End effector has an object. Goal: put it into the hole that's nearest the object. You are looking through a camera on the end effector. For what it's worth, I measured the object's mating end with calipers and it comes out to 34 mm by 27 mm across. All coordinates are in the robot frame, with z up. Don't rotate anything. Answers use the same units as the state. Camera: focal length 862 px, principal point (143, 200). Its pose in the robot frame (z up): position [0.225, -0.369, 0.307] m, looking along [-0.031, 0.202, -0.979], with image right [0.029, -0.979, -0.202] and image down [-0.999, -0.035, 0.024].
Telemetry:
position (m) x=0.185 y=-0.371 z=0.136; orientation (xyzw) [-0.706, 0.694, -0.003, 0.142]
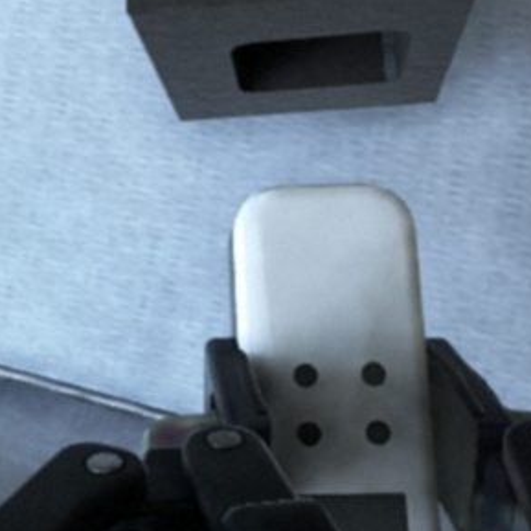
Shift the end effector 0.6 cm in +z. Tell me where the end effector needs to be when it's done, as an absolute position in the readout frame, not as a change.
x=0.185 y=-0.371 z=0.142
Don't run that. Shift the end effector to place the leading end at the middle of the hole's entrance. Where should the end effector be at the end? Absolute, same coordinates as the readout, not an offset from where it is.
x=0.212 y=-0.371 z=0.131
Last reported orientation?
[-0.706, 0.694, -0.003, 0.142]
